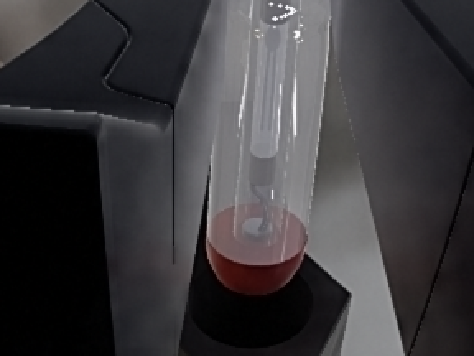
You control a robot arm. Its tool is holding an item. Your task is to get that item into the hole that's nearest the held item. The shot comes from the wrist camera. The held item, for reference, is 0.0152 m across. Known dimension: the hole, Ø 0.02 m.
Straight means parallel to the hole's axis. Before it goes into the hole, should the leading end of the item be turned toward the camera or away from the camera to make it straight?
away
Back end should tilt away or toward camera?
toward
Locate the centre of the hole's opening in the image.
(250, 300)
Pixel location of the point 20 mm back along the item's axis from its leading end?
(262, 175)
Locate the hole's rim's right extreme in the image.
(313, 303)
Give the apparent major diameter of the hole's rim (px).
126
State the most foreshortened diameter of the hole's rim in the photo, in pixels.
91
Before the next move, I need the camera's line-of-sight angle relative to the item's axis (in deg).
46
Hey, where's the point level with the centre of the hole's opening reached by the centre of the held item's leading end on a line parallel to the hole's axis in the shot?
(251, 298)
